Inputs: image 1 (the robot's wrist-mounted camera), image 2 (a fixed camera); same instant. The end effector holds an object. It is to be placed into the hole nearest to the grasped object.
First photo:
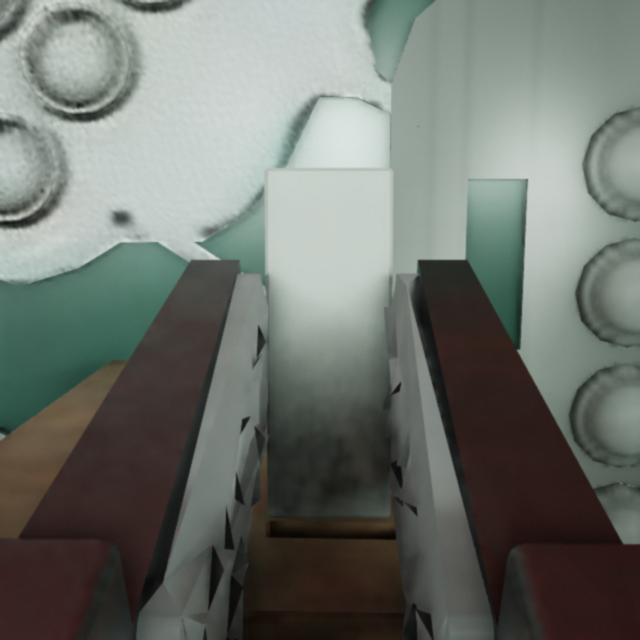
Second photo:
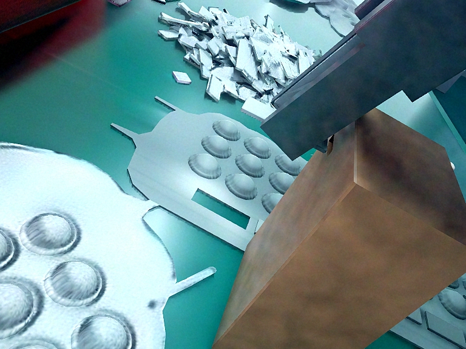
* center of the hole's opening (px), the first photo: [336, 530]
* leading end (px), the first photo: [329, 515]
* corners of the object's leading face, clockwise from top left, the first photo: [268, 512], [389, 512], [390, 518], [267, 518]
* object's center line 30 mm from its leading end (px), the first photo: [328, 191]
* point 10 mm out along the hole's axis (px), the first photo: [337, 426]
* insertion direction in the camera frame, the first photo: [-0.01, 0.99, 0.16]
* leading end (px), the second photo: [326, 144]
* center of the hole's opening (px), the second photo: [330, 145]
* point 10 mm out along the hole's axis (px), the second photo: [305, 131]
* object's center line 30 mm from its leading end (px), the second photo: [249, 105]
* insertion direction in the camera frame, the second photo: [0.87, 0.49, 0.04]
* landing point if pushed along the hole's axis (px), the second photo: [330, 146]
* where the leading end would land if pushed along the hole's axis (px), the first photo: [328, 529]

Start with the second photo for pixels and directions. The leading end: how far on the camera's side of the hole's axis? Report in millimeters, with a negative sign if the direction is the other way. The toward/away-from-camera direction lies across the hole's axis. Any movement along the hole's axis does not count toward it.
1

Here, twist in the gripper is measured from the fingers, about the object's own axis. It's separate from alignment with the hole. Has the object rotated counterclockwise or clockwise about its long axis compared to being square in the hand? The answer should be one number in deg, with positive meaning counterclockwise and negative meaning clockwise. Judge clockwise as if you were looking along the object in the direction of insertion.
1

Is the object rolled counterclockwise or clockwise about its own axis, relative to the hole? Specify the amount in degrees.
counterclockwise, 1°

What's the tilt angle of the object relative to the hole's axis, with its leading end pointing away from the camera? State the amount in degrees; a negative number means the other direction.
0

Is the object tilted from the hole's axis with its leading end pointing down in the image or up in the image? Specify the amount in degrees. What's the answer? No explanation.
up, 3°

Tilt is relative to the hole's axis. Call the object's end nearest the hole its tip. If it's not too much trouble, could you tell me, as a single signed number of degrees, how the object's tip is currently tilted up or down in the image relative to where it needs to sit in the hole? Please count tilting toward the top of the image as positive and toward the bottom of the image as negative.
+3°

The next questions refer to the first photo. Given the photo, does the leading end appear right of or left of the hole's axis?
left

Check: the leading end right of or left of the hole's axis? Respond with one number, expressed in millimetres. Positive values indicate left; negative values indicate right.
1
